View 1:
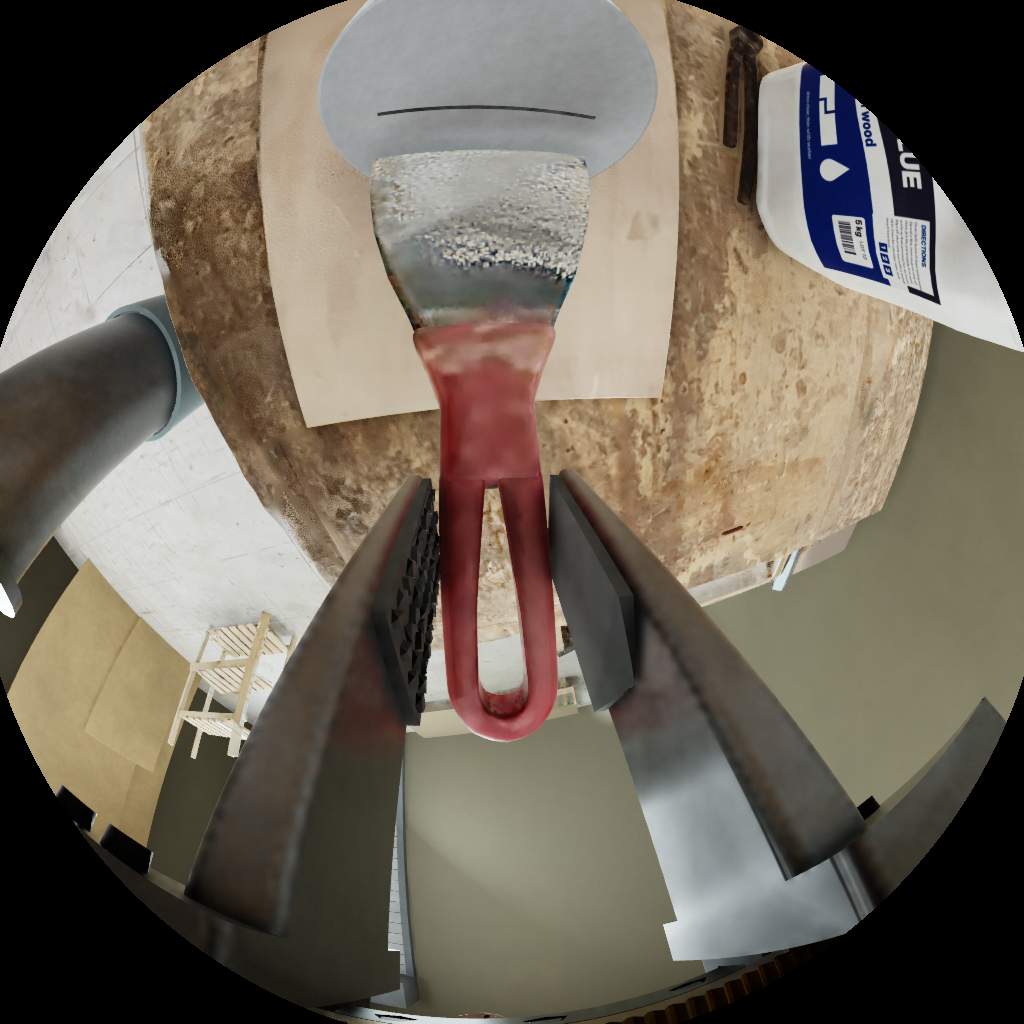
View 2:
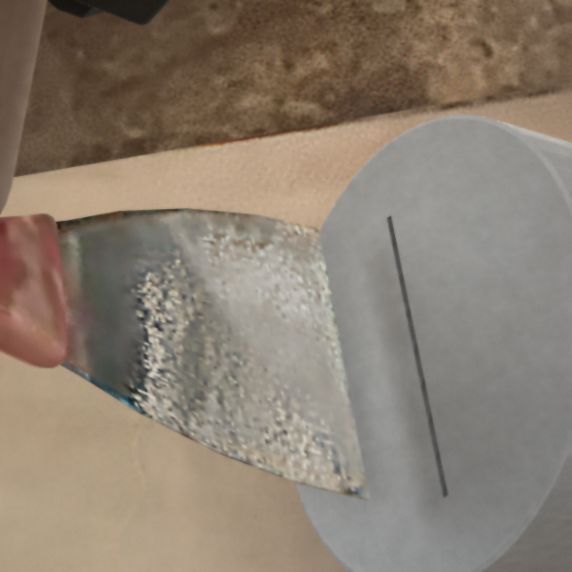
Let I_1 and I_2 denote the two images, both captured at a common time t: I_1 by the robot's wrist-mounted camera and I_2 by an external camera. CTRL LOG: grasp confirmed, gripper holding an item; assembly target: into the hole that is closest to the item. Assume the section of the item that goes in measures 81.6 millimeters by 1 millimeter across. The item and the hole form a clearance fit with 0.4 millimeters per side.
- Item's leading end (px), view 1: [479, 150]
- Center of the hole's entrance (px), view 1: [488, 107]
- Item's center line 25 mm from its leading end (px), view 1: [480, 186]
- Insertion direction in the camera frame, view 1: [-0.05, -1.00, -0.07]
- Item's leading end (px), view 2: [341, 357]
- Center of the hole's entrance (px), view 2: [415, 349]
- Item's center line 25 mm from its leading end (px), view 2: [267, 340]
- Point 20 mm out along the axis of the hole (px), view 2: [355, 338]
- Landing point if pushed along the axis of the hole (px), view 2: [382, 364]
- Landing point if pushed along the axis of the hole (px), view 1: [479, 132]
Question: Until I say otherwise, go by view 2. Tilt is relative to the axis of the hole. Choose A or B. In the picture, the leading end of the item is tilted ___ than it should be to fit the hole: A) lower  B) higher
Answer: A
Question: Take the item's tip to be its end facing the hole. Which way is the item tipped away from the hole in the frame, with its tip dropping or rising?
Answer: dropping
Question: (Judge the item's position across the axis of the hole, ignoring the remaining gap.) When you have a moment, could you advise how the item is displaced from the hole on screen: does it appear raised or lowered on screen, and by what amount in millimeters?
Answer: Lowered, 5.3 mm
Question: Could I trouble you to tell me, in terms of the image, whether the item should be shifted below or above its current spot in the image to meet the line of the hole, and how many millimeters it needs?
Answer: Above, 5.3 mm
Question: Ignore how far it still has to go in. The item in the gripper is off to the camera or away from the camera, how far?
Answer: Away from the camera, 13.2 mm.
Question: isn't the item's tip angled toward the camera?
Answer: no
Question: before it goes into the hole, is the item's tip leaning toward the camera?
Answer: no
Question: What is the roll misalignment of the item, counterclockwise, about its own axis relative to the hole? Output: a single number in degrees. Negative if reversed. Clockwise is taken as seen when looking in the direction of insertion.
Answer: 1
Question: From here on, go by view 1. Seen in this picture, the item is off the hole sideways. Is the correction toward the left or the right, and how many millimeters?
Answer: Toward the right, 3.5 mm
